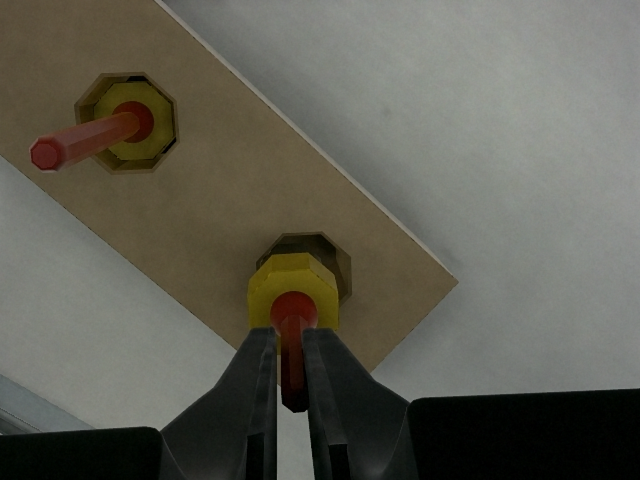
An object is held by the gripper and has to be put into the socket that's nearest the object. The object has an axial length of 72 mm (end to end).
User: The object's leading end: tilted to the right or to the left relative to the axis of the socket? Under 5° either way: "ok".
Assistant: ok

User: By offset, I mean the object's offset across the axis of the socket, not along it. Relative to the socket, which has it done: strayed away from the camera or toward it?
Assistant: toward

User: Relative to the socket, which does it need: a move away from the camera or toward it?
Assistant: away

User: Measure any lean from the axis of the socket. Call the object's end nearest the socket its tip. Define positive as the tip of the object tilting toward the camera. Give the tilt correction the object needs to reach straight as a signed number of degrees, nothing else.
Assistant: -3.3

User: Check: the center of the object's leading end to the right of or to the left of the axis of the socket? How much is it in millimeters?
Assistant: 3.2 mm left

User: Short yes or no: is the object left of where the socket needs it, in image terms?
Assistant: Yes
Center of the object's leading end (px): [291, 271]
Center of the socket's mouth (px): [304, 278]
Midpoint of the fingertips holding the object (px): [293, 318]
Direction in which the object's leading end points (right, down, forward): [-0.05, -0.28, 0.96]
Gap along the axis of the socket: 2.3 mm
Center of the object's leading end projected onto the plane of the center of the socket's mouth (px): [291, 269]
